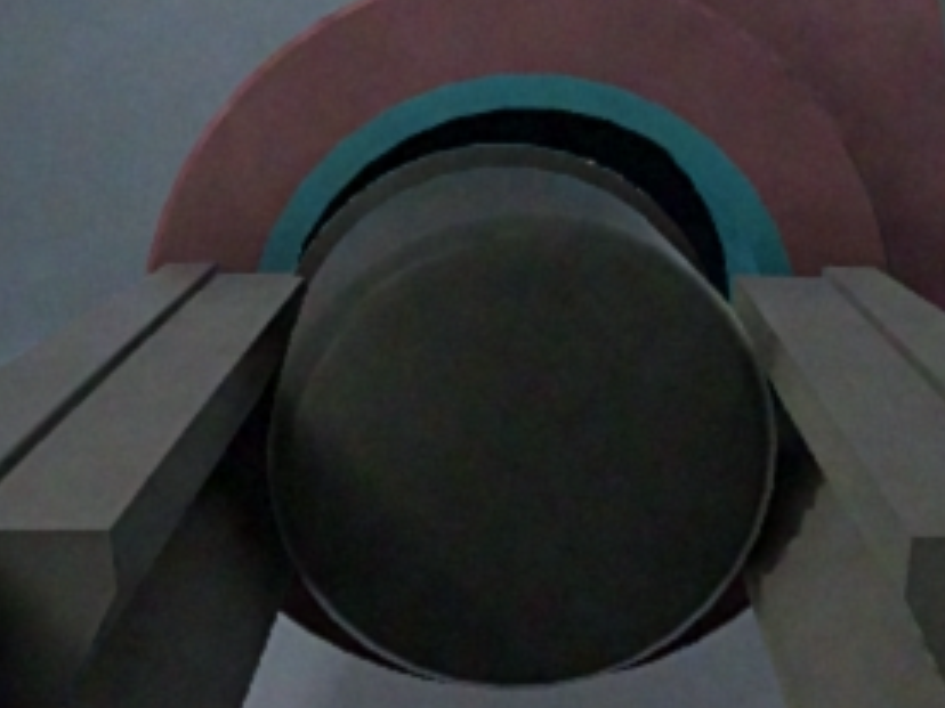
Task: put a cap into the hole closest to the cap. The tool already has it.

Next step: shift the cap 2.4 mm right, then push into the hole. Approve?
Yes. It's already straight, so go ahead.
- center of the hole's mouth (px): (526, 354)
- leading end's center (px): (499, 366)
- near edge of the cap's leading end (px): (444, 149)
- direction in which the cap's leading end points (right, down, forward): [-0.09, -0.42, 0.90]
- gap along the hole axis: 0.9 mm
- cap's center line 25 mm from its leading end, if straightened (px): (522, 473)
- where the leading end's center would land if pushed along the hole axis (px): (499, 363)
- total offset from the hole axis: 2.5 mm
